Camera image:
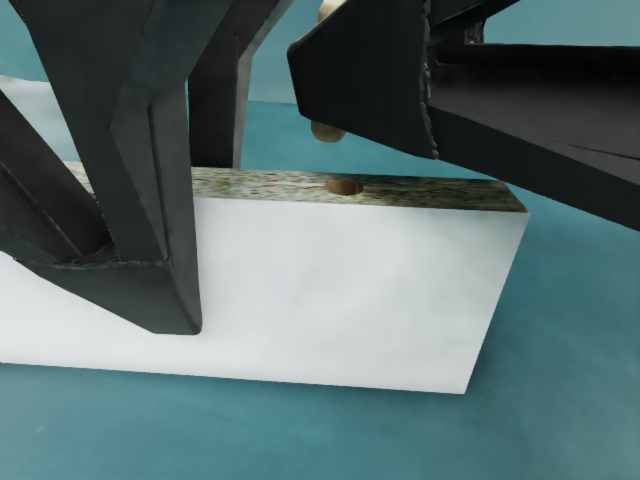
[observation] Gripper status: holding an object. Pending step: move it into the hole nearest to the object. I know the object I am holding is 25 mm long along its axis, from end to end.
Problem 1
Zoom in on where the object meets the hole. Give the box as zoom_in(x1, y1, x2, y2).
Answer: zoom_in(230, 0, 520, 290)
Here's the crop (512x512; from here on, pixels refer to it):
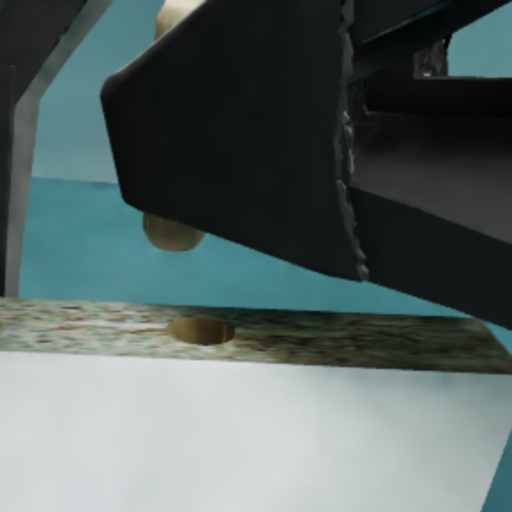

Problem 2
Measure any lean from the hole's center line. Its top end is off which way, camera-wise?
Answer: Toward the camera.

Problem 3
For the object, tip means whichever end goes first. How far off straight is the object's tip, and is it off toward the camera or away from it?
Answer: 9.0°, away from the camera

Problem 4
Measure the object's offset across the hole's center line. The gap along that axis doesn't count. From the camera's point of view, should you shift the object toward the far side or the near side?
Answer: The near side

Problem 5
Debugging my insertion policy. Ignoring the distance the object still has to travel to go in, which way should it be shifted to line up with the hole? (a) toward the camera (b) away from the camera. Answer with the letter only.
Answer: a
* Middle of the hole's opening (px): x=200, y=330
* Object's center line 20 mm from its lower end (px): x=191, y=56
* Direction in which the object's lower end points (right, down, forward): [-0.08, 0.75, 0.66]
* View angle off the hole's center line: 66.1°
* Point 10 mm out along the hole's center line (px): x=205, y=246
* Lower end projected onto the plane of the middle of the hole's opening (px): x=171, y=305
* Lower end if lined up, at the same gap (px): x=204, y=262
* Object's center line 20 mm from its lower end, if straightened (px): x=179, y=51
